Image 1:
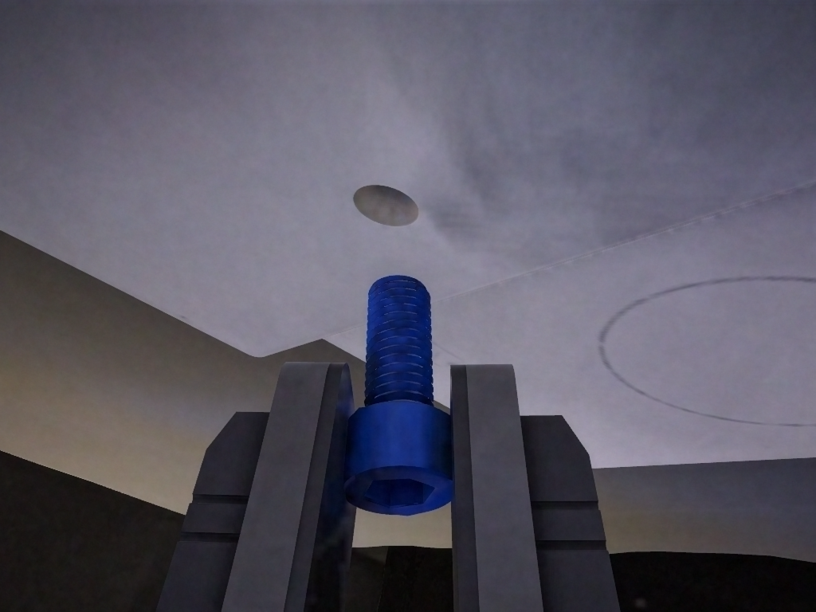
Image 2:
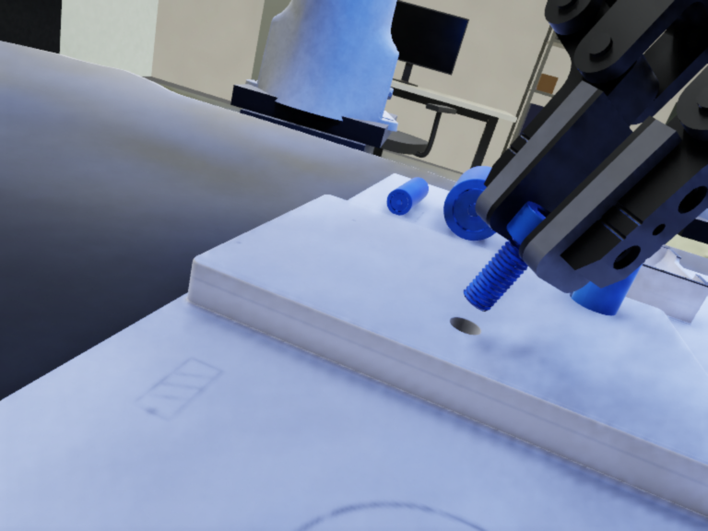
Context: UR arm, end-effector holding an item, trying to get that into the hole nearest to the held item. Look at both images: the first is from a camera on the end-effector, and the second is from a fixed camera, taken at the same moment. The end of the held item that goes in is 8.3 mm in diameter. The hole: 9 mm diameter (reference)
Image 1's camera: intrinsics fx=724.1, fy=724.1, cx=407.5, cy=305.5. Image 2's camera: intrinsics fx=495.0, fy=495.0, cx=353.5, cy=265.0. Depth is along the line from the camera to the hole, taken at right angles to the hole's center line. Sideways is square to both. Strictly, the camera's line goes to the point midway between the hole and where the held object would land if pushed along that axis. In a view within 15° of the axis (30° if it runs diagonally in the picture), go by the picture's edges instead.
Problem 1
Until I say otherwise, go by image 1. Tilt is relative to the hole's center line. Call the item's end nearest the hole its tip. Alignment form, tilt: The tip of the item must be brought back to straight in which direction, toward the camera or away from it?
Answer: The tip must be brought back 14° toward the camera.
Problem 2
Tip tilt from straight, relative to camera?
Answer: 14° away from the camera.
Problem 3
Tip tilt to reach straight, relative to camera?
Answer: 14° toward the camera.
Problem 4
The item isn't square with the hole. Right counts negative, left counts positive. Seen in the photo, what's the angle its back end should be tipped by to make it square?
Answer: 12°
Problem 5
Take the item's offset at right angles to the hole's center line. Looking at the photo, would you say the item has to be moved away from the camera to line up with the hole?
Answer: No
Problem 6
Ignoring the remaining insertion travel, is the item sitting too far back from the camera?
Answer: Yes.
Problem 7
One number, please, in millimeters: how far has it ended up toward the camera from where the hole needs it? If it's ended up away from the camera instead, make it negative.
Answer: -3.5 mm
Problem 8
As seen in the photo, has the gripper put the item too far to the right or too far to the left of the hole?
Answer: It has put it too far to the right.
